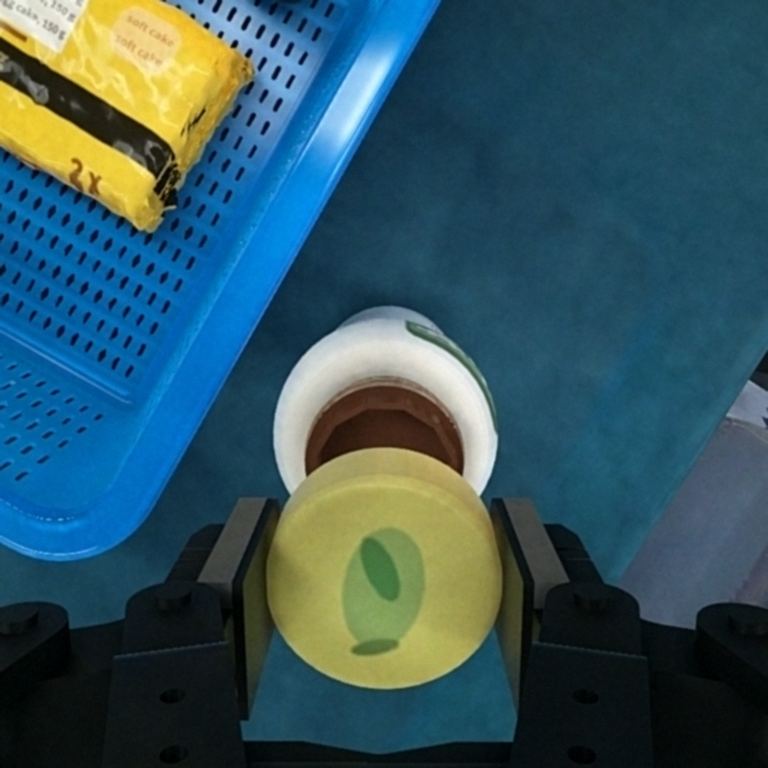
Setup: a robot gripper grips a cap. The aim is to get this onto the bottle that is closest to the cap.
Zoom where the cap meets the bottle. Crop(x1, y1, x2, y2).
crop(170, 290, 600, 720)
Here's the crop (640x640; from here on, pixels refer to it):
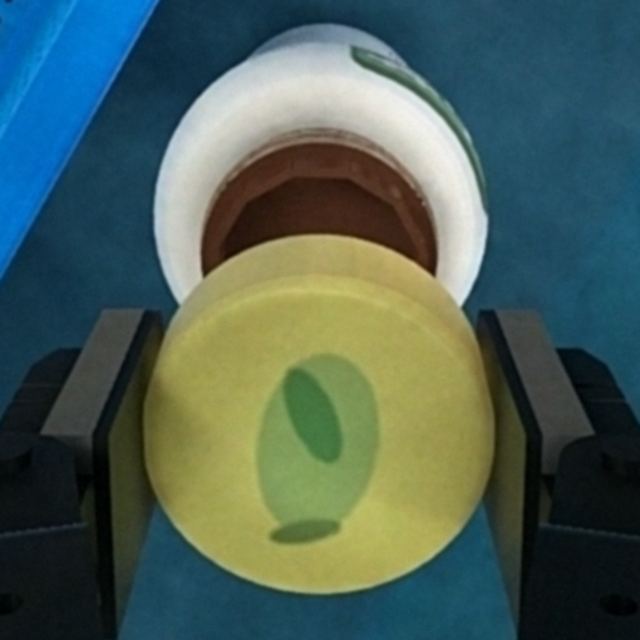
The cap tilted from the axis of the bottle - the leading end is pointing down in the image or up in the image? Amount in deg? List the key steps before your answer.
Leading end at (320, 382)
10 mm back along its center line: (318, 422)
If it were straight, that would be at (319, 409)
The difference has a component of 13.9 px down in the image
At about 8.42 px/mm, that's 13.9 / 8.42 = 1.7 mm
Its back end leans asin(1.7 / 10) = 10° that way, so its leading end points up in the image
Answer: up, 10°
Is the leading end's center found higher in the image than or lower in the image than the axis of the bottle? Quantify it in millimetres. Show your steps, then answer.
Leading end at (320, 382), bottle at (318, 276)
Gap along the axis ≈ 38.3 mm
Pushed straight on, it lands at (322, 305)
Its miss has a component of 29.2 px down in the image
Scale that way ≈ 6.42 px/mm
Offset = 29.2 / 6.42 = 4.5 mm
Answer: lower, 4.5 mm
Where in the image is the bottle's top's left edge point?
(207, 275)
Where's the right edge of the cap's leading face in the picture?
(482, 383)
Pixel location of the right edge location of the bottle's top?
(429, 276)
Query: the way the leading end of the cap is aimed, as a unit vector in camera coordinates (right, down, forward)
[0.02, -0.28, 0.96]
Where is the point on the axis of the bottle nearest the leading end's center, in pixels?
(315, 346)
